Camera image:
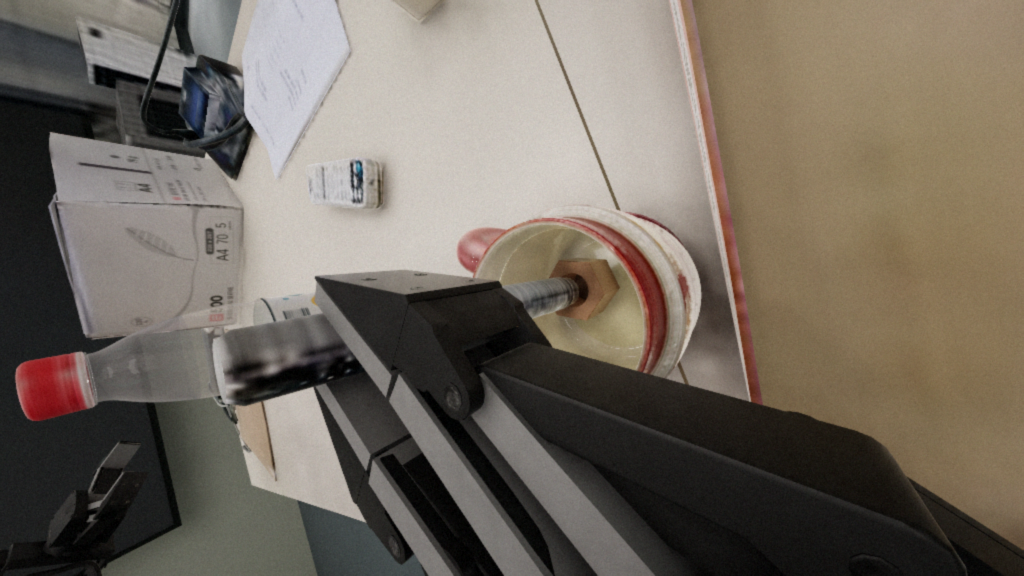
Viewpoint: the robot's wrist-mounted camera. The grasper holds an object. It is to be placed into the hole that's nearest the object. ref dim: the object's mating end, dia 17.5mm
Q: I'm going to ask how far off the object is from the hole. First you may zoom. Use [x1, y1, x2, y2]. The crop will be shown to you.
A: [520, 240, 620, 340]
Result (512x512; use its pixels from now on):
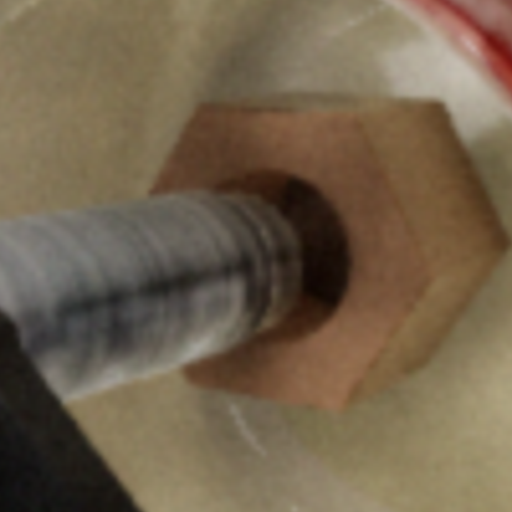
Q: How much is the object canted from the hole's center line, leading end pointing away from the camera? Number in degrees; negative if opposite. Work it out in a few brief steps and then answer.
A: Leading end at [245, 261]
30 mm back along its center line: [90, 297]
If it were straight, that would be at [104, 305]
The difference has a component of 10.9 px away from the camera
At about 8.68 px/mm, that's 10.9 / 8.68 = 1.3 mm
Its rear end leans asin(1.3 / 30) = 2° that way, so its leading end points towards the camera
Answer: -2
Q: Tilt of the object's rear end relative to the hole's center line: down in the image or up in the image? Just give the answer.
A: up
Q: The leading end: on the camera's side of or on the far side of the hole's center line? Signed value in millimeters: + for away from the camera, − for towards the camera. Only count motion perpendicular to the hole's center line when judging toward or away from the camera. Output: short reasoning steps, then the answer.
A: Leading end at [245, 261], hole at [266, 256]
Gap along the axis ≈ 0.9 mm
Pushed straight in, it lands at [248, 260]
Its miss has a component of 17.9 px away from the camera
Scale that way ≈ 8.1 px/mm
Offset = 17.9 / 8.1 = 2.2 mm
Answer: +2.2
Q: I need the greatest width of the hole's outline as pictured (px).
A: 180 px
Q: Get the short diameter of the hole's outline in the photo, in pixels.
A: 161 px
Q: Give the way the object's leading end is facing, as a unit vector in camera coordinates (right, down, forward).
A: [0.64, -0.11, 0.76]
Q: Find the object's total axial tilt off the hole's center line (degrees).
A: 3°
